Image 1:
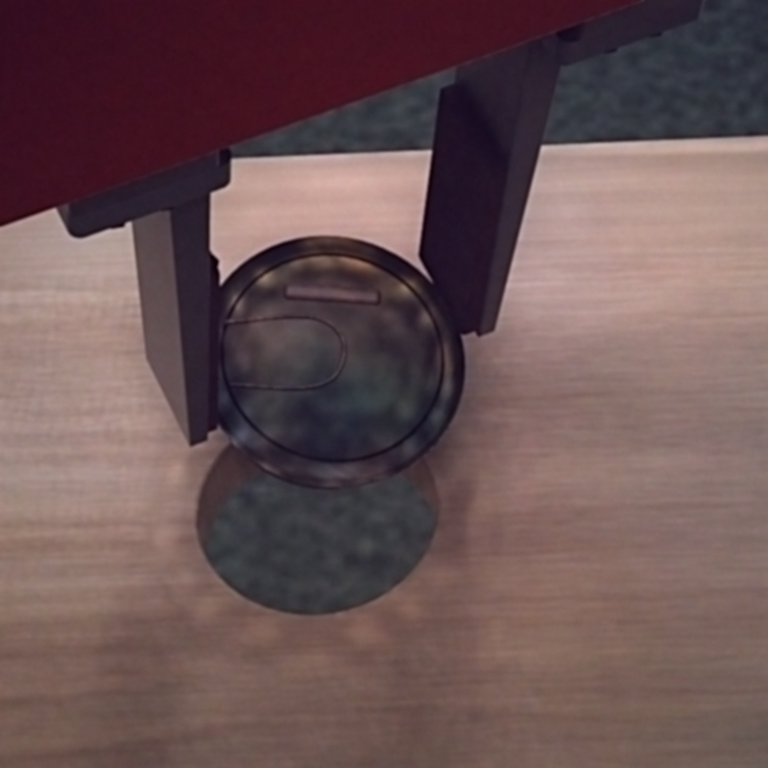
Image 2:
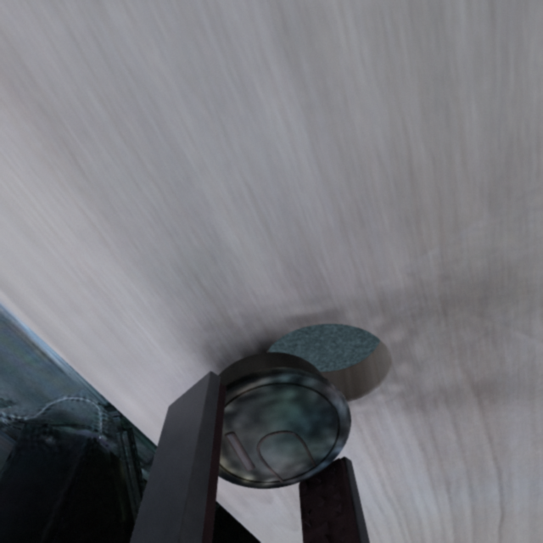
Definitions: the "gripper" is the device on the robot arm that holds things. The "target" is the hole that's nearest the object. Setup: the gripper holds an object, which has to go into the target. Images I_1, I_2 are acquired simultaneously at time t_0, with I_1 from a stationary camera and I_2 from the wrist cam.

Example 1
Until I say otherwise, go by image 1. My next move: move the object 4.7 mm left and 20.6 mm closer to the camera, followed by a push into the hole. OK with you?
No. Swing the object's rear end 9° left and 14° farther from the camera, pivoting on its leading end. Then make that move, and push it straight in.
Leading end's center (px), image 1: x=323, y=382
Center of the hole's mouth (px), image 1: x=316, y=508
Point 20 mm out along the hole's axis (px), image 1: x=307, y=449
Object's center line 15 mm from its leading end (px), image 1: x=333, y=352
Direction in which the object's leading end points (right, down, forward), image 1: [-0.13, 0.36, 0.92]
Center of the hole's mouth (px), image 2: x=326, y=368
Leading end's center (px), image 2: x=267, y=403
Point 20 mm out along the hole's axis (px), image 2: x=331, y=420
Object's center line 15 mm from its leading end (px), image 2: x=273, y=436
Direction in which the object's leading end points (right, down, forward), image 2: [-0.13, -0.41, 0.90]
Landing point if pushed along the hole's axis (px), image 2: x=268, y=378
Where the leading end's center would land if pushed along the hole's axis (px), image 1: x=328, y=413
